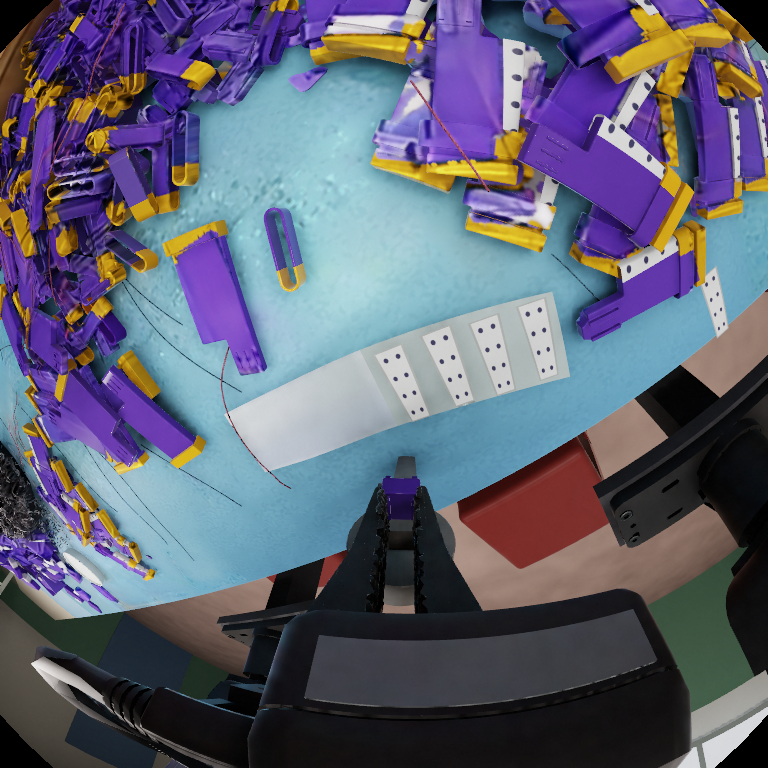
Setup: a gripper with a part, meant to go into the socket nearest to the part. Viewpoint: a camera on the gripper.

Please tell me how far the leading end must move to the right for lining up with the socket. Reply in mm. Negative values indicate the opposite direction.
-0.5
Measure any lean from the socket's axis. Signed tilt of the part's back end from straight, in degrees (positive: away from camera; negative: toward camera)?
-16°
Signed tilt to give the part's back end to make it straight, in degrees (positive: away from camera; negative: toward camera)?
+16°
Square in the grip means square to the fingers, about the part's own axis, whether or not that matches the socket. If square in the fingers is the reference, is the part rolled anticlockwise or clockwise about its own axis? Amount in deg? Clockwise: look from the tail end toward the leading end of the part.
1° clockwise
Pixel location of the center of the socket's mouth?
(400, 540)
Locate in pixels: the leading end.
(401, 512)
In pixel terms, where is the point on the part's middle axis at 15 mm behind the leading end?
(401, 496)
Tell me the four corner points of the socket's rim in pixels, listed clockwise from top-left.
(385, 530), (417, 531), (416, 550), (383, 549)
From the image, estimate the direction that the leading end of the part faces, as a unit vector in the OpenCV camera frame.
[0.05, 0.72, 0.69]
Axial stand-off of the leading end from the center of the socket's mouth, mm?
20.8 mm
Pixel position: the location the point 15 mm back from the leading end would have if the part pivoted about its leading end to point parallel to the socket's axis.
(400, 488)
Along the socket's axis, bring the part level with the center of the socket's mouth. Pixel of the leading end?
(402, 541)
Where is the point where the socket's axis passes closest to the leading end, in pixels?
(400, 511)
